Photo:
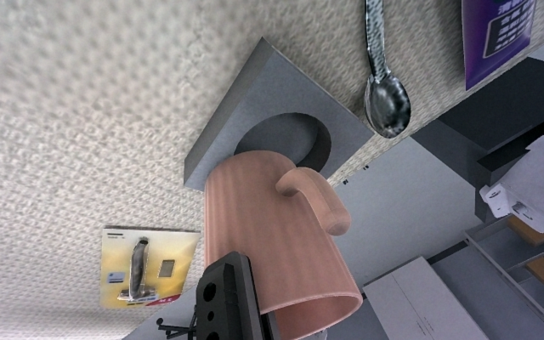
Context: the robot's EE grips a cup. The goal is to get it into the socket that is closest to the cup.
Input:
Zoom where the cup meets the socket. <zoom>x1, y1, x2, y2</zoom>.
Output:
<zoom>100, 10, 430, 340</zoom>
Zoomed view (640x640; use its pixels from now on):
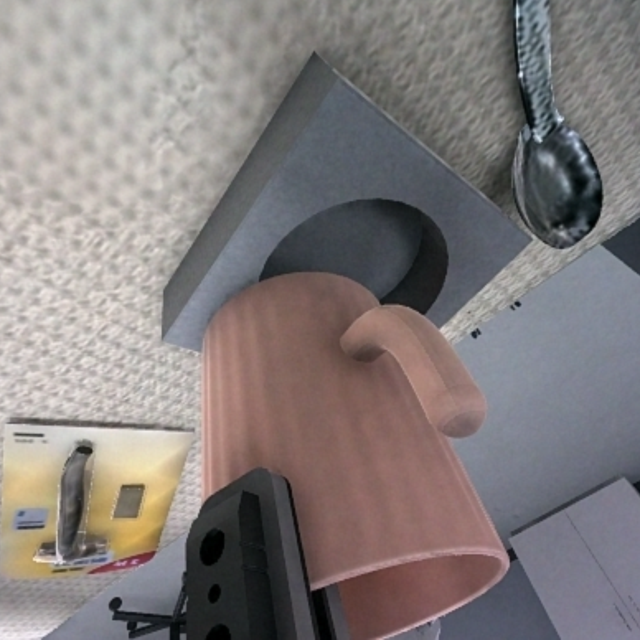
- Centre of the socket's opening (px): (355, 289)
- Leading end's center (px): (296, 341)
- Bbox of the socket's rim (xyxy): [257, 199, 447, 357]
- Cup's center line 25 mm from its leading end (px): (308, 390)
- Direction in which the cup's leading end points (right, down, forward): [-0.23, -0.67, 0.70]
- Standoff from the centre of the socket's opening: 1.1 mm
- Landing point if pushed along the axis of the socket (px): (296, 339)
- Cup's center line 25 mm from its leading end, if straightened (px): (310, 389)
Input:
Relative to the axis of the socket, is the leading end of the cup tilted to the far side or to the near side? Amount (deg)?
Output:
Near side, 1 degree
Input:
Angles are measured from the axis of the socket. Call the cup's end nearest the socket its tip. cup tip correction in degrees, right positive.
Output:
-2
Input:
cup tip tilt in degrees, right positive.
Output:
2
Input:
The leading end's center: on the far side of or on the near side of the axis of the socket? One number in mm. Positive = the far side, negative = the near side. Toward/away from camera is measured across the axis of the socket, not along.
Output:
14.9
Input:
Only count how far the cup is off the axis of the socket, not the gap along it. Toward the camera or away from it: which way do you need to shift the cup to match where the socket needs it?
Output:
Toward
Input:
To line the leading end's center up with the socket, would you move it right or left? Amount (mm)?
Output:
Right, 29.3 mm
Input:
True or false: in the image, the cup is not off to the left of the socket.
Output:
False
